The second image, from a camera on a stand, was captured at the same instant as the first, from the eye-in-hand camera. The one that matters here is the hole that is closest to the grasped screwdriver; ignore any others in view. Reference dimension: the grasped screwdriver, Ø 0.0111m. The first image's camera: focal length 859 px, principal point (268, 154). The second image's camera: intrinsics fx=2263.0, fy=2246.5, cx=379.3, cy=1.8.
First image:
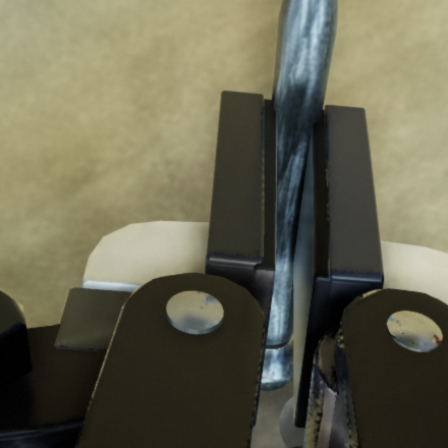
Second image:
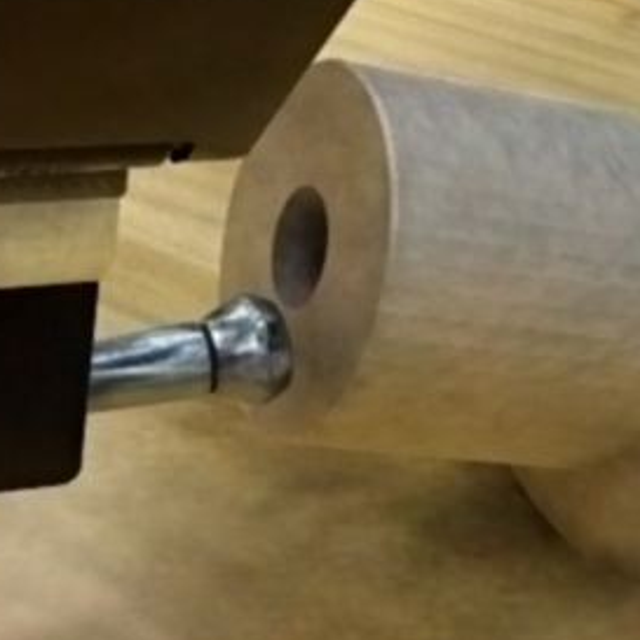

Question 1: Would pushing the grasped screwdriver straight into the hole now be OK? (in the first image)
No. Tilt the grasped screwdriver's back end 3° to the right and 18° nearer to the camera, pivoting on its leading end. Shift the grasped screwdriver 10 mm to the right and 4 mm nearer to the camera. Then guide it straight in.
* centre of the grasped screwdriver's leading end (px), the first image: (262, 373)
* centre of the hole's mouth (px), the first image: (322, 426)
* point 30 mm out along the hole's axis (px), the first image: (356, 303)
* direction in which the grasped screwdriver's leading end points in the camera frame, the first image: [-0.10, 0.90, 0.43]
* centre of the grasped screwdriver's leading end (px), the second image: (281, 345)
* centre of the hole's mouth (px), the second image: (299, 247)
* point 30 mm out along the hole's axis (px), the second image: (14, 209)
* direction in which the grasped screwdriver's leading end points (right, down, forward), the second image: [0.94, -0.11, 0.33]
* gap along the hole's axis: 3 mm
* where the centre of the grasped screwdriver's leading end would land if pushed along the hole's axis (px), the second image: (309, 348)
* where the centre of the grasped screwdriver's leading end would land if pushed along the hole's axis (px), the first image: (260, 384)
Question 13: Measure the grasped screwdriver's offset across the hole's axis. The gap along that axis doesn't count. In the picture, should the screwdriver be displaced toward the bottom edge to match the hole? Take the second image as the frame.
No
